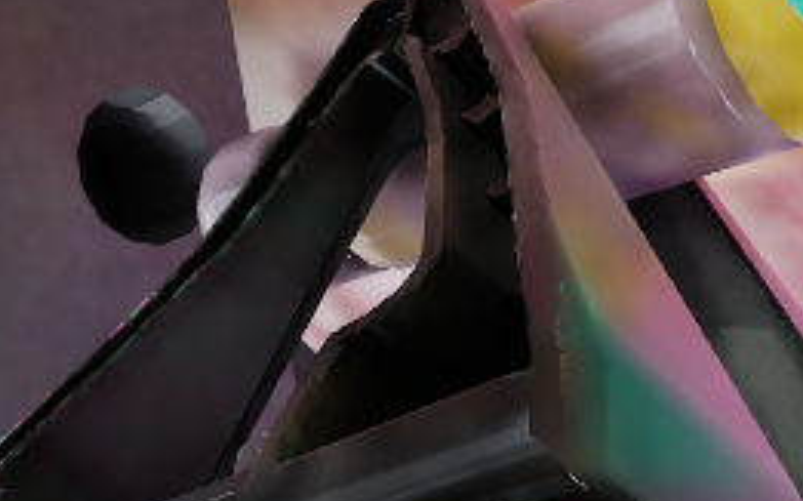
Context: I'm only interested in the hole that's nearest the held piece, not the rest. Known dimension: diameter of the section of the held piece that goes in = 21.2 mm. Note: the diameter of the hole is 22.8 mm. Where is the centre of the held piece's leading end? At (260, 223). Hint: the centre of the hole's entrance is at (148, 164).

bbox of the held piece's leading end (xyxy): [190, 142, 323, 308]
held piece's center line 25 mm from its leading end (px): (407, 166)
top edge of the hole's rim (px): (123, 88)
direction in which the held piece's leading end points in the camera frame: [-0.66, 0.35, 0.66]
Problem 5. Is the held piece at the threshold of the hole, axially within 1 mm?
no
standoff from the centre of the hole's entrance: 25.9 mm
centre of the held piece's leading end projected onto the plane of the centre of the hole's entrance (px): (144, 257)
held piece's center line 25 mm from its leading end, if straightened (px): (404, 180)
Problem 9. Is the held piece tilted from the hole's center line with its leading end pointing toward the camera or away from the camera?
toward
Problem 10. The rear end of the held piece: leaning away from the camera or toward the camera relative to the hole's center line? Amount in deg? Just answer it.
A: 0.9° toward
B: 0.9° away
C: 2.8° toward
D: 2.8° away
D
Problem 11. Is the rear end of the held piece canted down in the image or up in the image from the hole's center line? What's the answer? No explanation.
up
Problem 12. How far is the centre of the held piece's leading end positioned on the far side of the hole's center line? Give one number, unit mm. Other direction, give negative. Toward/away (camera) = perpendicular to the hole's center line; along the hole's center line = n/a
-5.5
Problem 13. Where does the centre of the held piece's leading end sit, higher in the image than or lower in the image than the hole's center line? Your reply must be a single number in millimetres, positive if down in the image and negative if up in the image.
11.9
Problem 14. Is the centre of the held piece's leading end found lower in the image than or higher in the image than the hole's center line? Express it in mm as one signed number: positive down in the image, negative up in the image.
11.9
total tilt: 4.1°
